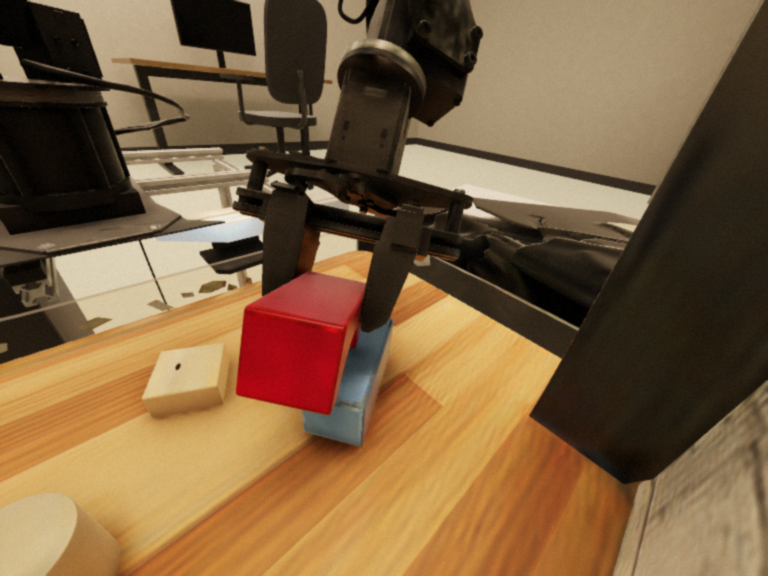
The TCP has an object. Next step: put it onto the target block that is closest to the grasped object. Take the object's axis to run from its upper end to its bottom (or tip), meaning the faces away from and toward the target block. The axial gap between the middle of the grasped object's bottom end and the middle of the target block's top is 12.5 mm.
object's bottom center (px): (311, 362)
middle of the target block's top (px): (353, 348)
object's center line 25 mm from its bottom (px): (320, 303)
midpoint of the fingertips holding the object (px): (325, 320)
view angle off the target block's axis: 45°
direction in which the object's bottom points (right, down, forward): [-0.20, 0.95, 0.23]
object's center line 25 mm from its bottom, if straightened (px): (307, 312)
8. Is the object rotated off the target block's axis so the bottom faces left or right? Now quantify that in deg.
left, 10°
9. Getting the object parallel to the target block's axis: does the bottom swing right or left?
right
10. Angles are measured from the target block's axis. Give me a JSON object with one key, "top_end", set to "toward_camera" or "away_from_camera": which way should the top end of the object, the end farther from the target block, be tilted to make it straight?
{"top_end": "toward_camera"}
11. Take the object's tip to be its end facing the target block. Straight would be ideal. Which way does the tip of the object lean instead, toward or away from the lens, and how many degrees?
Toward the lens, 18°
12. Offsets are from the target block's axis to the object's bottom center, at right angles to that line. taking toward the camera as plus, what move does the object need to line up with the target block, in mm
-19 mm
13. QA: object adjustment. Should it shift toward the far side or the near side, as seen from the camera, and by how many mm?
Far side, 19 mm
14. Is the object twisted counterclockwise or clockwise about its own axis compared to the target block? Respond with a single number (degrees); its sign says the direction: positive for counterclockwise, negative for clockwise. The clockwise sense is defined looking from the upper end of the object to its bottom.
7
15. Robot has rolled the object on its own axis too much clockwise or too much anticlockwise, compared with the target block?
anticlockwise
